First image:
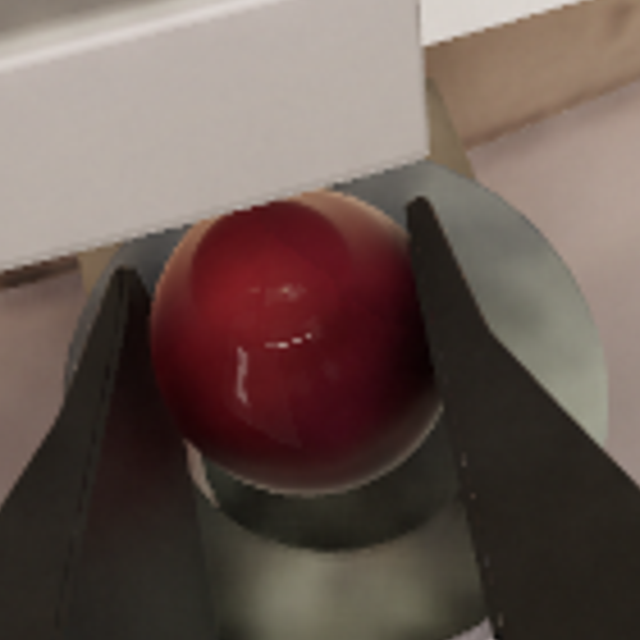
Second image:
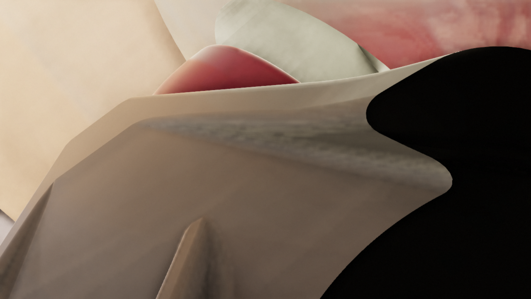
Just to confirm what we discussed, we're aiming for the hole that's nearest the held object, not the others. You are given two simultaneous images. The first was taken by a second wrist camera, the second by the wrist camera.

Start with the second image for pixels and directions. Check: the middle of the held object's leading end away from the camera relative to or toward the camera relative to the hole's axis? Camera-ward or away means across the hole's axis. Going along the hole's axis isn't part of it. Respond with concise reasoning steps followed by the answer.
The second image: leading end at (305, 150), hole at (333, 145)
The first image: leading end at (309, 356), hole at (331, 393)
Let g be the gap along the axis, d the offset away from the second image's camera, and s the offset to the right in the second image
s ≈ -2.2 mm
In the second image it looks 3.2 mm out along the axis: 0.94 g + 0.35 d + 0.01 s = 3.2
In the first image it looks 5.9 mm out along the axis: 0.25 g + 0.8 d - 0.54 s = 5.9
Solving: g = 1.4 mm, d = 5.5 mm
Final answer: Away
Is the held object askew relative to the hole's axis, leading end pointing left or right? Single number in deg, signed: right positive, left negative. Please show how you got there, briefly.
Leading end at (305, 150)
10 mm back along its center line: (258, 201)
If it were straight, that would be at (257, 199)
The difference has a component of 2.0 px right
At about 7.26 px/mm, that's 2.0 / 7.26 = 0.3 mm
Its back end leans asin(0.3 / 10) = 2° that way, so its leading end points left
Final answer: -2
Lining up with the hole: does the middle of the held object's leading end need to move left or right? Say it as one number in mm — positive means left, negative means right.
-2.2
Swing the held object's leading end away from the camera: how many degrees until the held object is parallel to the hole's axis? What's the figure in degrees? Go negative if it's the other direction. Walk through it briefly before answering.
If it were straight, the held object would be seen about 73° from end-on
It's seen about 73° from end-on
Its back end leans 73 - 73 = 0°
Final answer: 0
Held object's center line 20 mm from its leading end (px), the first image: (290, 316)
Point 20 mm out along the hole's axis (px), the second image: (224, 257)
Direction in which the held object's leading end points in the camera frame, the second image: [0.68, -0.70, 0.22]
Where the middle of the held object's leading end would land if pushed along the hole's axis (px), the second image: (312, 143)
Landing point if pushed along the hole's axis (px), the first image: (310, 358)
